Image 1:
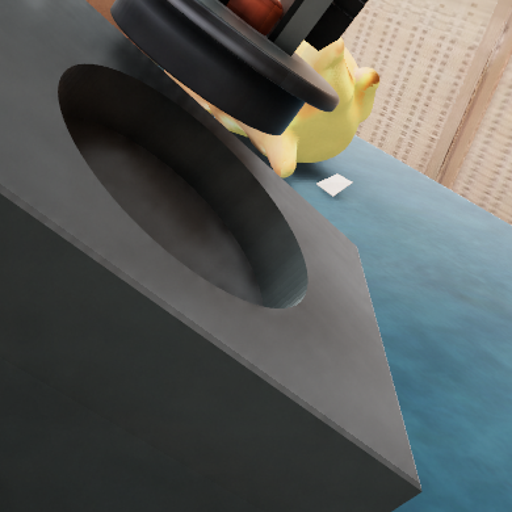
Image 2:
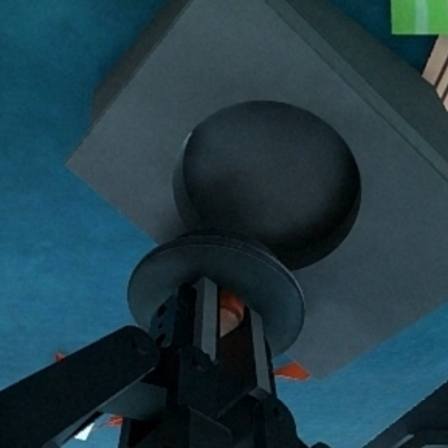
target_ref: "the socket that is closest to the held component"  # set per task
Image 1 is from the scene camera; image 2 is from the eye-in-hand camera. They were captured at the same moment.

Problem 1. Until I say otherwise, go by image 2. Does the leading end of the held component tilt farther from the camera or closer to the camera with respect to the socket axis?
Closer
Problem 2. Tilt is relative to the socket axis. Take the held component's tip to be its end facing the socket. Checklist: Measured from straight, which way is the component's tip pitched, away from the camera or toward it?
The tip is pitched 8° toward the camera.
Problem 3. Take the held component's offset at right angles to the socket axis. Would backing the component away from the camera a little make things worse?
Yes
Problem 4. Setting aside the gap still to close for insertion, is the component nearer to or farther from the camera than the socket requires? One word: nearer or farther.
farther
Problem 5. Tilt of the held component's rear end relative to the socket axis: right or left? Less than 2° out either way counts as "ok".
Right
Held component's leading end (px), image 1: (201, 73)
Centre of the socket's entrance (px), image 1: (199, 182)
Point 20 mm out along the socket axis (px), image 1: (264, 117)
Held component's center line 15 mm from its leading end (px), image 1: (236, 20)
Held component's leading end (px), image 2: (219, 280)
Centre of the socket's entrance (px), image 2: (263, 193)
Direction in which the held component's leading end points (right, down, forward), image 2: [0.17, -0.59, 0.79]
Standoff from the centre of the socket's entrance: 9 mm
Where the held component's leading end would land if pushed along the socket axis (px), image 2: (224, 266)
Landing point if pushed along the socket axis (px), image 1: (176, 100)
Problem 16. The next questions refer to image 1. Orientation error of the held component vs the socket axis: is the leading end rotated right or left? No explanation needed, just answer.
Right
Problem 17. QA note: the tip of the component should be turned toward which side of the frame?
Left
